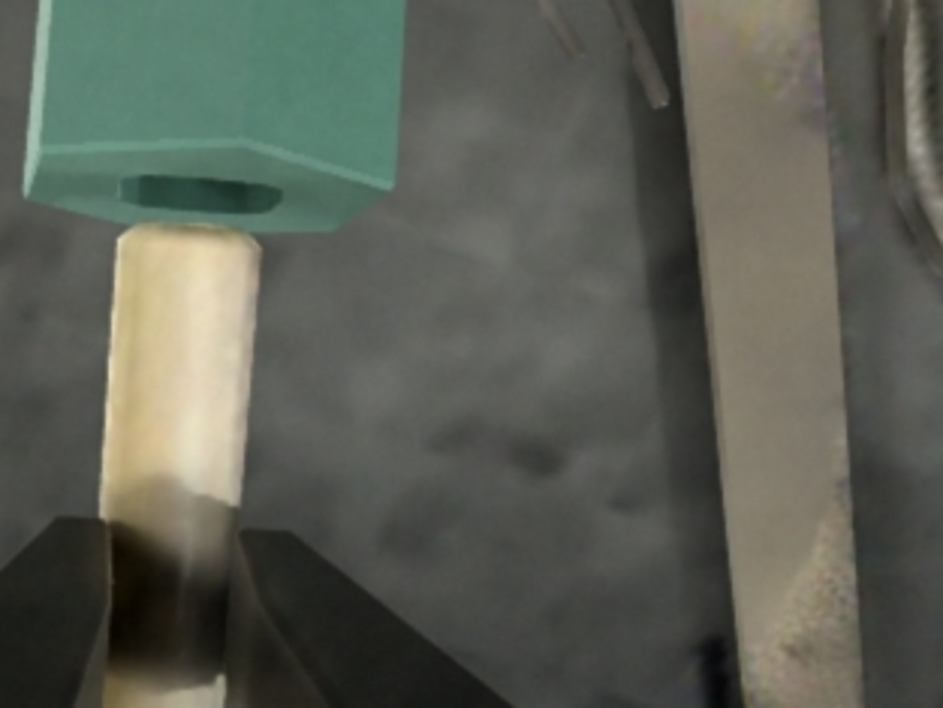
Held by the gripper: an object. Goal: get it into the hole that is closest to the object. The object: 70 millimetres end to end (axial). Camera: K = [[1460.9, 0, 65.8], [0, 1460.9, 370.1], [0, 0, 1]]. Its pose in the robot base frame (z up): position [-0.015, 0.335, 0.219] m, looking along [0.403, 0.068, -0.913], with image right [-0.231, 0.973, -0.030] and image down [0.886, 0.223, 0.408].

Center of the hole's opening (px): (198, 195)
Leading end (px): (190, 225)
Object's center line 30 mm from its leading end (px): (162, 610)
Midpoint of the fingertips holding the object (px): (153, 586)
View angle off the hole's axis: 76.3°
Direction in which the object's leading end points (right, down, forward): [0.06, -0.99, -0.16]
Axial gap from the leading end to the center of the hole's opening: 4 mm
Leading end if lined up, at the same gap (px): (194, 243)
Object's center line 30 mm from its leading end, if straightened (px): (161, 630)
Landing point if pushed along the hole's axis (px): (194, 175)
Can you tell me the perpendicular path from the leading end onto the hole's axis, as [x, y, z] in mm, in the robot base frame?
[3.0, 1.4, -5.4]
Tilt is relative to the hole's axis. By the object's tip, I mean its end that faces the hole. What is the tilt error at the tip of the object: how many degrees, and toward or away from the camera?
15.6° toward the camera
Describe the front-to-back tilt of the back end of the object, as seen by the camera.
Leaning away from the camera
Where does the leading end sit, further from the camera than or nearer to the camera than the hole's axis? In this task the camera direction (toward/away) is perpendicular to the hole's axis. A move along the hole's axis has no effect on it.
Nearer
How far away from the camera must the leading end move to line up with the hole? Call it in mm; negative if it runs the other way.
6
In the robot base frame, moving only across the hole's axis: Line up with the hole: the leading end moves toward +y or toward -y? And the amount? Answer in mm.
+y, 1 mm
